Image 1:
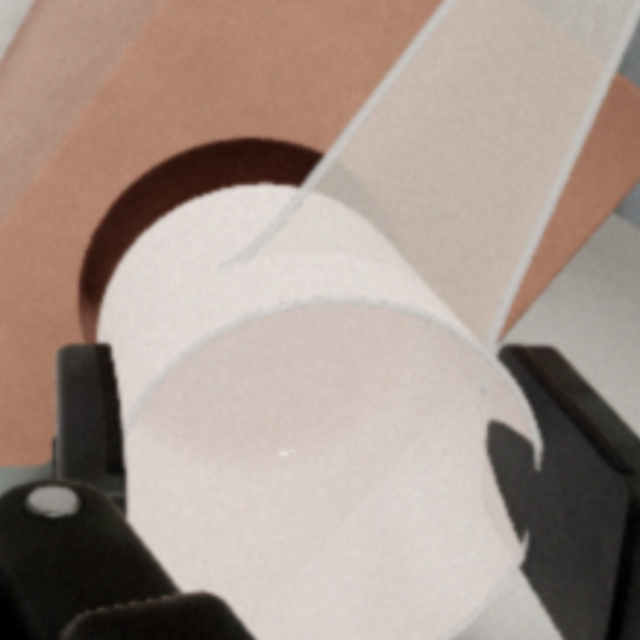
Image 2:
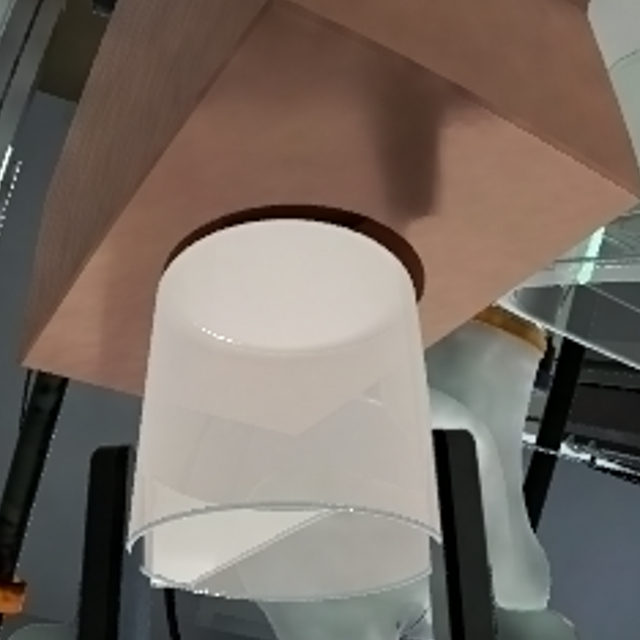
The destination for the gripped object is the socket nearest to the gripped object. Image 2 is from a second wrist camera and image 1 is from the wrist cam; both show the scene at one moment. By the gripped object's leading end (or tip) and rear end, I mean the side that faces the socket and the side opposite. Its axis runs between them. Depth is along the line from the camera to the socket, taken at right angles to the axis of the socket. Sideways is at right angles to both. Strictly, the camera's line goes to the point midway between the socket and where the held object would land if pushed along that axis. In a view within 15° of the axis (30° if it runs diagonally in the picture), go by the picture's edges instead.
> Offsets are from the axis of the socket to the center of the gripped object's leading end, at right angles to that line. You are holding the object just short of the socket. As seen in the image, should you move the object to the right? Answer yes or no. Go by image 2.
Yes

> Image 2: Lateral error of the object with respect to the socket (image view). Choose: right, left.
Left

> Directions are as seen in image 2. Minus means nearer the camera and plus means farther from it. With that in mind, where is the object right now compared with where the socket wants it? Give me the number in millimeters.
-3.4 mm

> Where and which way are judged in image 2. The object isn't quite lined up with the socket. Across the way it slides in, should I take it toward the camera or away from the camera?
away

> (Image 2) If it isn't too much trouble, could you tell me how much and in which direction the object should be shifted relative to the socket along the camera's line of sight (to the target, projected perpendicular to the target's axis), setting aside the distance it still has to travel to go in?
3.4 mm away from the camera
